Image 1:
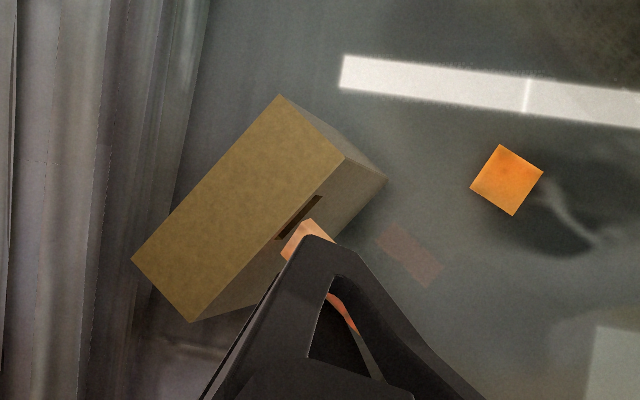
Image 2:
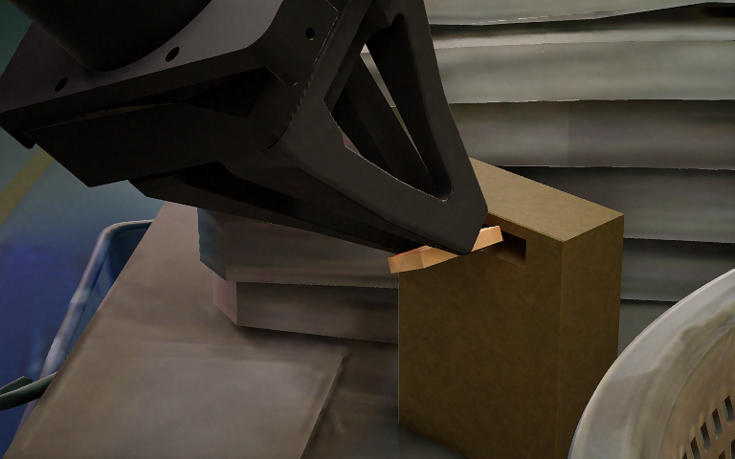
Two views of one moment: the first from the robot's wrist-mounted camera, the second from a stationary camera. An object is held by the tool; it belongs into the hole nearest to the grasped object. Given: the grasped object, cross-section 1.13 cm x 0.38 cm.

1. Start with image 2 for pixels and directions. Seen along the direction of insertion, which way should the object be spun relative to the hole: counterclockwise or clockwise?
It should be spun clockwise.
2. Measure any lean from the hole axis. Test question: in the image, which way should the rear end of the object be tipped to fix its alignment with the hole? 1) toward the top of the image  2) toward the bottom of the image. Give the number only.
2
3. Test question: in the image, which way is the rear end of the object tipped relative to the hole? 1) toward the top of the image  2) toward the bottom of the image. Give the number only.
1
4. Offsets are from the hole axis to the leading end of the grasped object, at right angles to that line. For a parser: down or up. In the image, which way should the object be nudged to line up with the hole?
down
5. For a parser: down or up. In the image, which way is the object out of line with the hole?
up
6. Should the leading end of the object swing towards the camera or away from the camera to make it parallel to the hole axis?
towards
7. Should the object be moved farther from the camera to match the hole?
No
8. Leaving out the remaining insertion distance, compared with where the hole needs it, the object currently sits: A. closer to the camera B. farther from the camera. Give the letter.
B
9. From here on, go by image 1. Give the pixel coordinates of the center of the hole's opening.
[298, 217]
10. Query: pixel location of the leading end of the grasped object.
[295, 235]
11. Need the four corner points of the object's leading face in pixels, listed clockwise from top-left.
[301, 221], [310, 217], [288, 249], [280, 253]
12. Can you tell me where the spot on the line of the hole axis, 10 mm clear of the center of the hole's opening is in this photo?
[326, 246]
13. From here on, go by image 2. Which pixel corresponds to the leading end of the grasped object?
[484, 235]
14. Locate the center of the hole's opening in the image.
[502, 245]
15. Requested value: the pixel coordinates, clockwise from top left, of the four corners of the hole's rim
[480, 221], [526, 240], [525, 268], [479, 250]
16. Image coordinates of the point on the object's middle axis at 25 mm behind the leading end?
[415, 259]
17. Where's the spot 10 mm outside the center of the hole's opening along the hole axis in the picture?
[475, 257]
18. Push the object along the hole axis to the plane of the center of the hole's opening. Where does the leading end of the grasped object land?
[492, 232]
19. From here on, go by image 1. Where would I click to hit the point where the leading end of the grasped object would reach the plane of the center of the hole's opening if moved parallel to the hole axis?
[286, 227]
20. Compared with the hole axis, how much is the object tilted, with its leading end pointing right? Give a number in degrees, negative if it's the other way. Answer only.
0
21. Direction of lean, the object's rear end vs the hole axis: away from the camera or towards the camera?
towards
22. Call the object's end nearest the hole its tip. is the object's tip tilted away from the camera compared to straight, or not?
yes
